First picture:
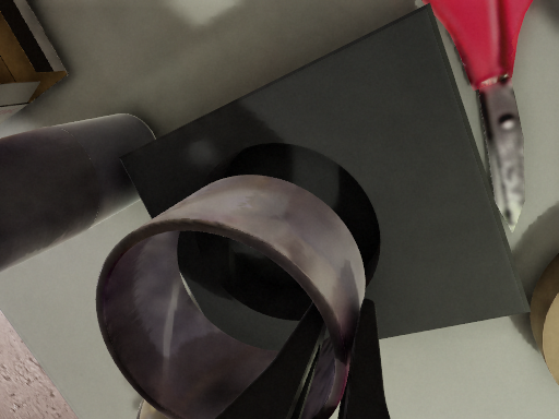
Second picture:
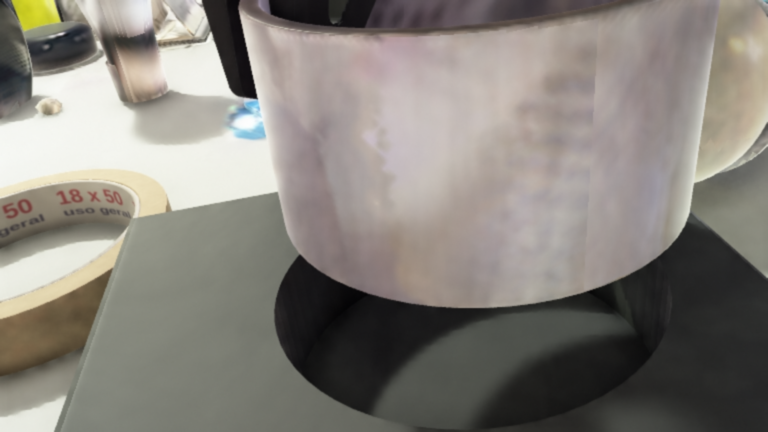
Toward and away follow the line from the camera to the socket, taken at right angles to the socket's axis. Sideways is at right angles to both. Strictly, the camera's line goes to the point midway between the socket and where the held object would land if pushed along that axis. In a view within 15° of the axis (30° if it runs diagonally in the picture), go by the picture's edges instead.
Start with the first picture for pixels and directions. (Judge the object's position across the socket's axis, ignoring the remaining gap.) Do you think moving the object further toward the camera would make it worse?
No
